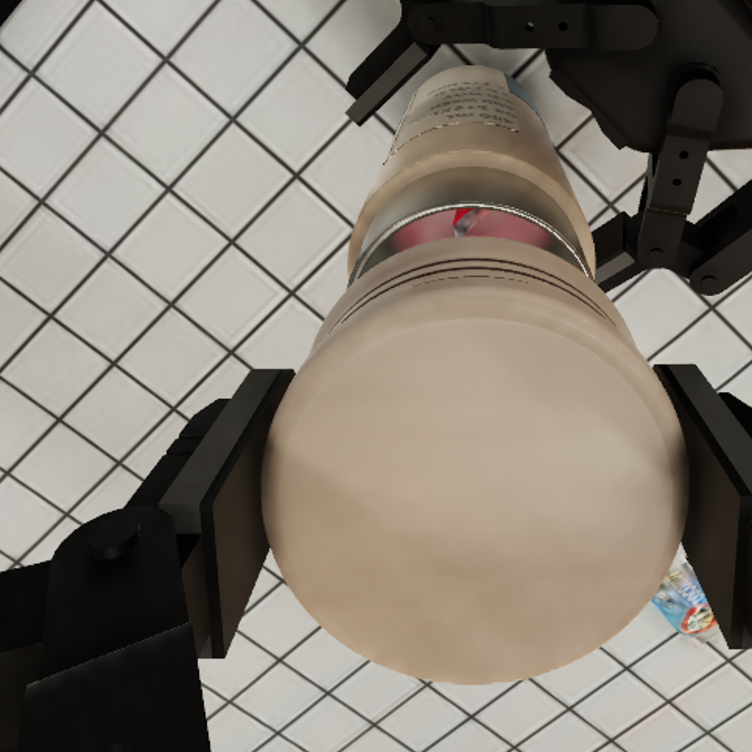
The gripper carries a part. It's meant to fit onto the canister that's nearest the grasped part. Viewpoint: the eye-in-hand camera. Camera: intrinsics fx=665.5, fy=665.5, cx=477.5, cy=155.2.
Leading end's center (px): [474, 398]
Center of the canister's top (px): [471, 321]
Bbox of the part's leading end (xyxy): [305, 236, 641, 549]
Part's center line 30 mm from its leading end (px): [476, 502]
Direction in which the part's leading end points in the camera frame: [-0.02, -0.15, 0.99]
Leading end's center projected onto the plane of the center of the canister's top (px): [473, 338]
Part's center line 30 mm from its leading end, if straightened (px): [475, 525]
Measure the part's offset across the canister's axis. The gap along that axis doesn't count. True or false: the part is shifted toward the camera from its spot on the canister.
False
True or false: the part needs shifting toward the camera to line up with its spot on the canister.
True
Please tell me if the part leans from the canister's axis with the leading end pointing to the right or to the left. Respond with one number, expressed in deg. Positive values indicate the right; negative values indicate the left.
0
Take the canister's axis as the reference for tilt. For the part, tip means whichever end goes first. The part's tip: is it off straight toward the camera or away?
Away, by 8°.
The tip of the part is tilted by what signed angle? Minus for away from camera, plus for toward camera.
-8°
